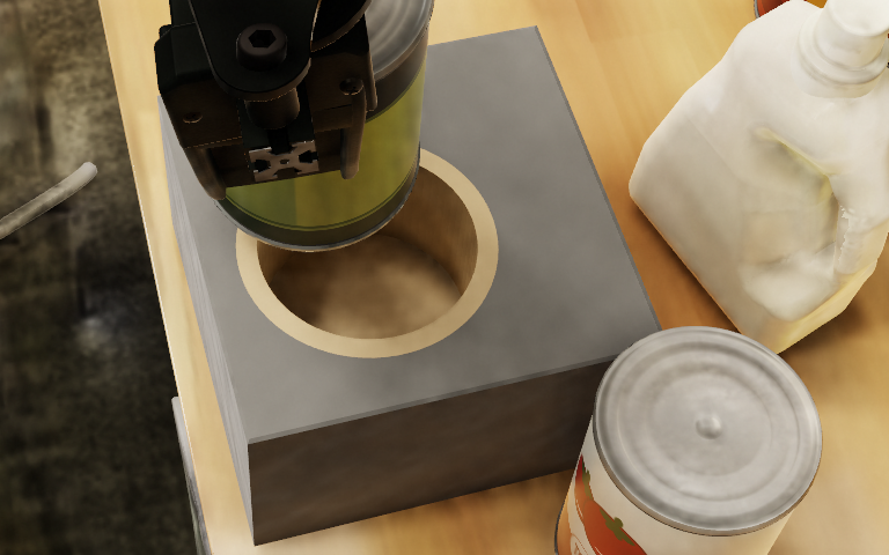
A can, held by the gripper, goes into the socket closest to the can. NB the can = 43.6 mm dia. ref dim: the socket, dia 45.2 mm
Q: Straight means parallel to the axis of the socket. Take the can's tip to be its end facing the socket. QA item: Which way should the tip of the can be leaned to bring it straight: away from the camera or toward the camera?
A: The tip should be leaned 7° toward the camera.

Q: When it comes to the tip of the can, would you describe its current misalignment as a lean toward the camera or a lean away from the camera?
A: Away

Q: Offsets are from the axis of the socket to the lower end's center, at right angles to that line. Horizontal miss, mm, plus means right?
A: -12.1 mm

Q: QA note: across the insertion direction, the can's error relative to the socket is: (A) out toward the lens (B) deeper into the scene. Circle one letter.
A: B

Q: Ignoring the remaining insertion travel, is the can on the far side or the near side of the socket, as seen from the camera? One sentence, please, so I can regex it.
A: It is on the far side.

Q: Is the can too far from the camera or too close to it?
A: Too far from the camera, by 10.0 mm.
